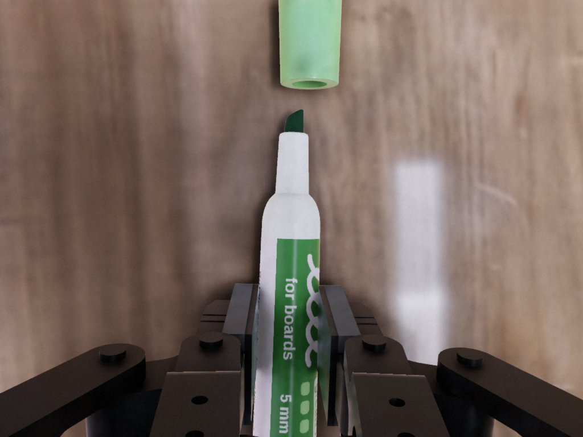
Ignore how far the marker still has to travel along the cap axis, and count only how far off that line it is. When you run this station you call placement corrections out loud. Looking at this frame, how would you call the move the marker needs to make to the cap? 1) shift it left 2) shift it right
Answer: 2
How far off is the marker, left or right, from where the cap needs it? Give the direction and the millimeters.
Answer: 3.1 mm left
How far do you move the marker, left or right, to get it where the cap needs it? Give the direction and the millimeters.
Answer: 3.1 mm right
